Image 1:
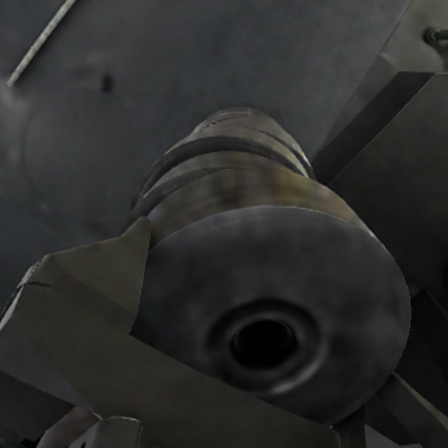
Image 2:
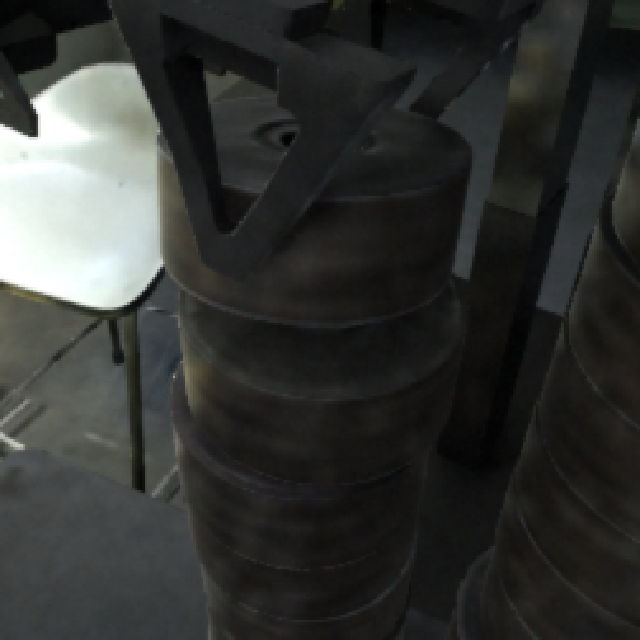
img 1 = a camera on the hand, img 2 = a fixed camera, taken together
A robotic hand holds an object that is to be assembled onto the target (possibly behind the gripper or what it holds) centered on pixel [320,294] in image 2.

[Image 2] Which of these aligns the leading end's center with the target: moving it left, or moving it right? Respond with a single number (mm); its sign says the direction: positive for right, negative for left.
6
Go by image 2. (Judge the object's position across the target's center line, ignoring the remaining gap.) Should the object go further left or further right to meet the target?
right
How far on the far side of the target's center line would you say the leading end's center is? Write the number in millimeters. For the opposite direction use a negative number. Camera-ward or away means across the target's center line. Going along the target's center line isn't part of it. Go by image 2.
10
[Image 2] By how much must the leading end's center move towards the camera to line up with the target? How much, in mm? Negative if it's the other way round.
10
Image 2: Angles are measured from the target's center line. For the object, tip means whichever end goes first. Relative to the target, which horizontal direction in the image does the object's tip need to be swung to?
Right
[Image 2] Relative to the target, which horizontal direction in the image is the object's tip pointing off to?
Left
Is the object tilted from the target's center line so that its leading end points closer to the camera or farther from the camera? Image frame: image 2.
closer
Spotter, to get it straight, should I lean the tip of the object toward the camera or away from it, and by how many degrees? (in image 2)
Away from the camera, 8°
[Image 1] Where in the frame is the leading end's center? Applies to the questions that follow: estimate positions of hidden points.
(250, 286)
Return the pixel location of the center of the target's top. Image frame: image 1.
(225, 282)
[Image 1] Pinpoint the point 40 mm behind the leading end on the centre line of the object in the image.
(265, 348)
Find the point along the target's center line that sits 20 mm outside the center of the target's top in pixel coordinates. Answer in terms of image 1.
(222, 305)
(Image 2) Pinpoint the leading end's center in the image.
(304, 250)
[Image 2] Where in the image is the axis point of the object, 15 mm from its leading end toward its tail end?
(307, 210)
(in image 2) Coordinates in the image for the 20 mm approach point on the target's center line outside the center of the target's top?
(322, 245)
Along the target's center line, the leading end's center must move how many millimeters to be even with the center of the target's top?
11 mm
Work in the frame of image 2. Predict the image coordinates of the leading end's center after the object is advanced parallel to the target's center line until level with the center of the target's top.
(304, 276)
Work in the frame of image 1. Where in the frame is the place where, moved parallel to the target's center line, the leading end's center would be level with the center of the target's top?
(251, 274)
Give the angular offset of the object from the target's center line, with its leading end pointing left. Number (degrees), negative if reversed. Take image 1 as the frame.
8
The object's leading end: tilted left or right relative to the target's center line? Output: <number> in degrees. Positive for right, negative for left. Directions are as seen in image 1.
-8
